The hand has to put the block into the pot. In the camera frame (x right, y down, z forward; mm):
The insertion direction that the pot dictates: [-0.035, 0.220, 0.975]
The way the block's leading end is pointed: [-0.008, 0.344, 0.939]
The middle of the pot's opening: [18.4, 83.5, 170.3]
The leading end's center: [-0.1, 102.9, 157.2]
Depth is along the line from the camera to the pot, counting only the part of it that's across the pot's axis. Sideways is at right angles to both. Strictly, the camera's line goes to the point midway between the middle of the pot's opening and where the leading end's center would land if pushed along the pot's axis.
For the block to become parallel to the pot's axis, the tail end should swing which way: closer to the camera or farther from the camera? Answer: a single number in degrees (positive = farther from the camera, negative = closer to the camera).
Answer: 8

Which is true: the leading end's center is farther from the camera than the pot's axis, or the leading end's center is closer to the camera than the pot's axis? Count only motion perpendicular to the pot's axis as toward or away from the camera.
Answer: Farther

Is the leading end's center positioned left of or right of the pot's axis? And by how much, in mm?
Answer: 24.0 mm left
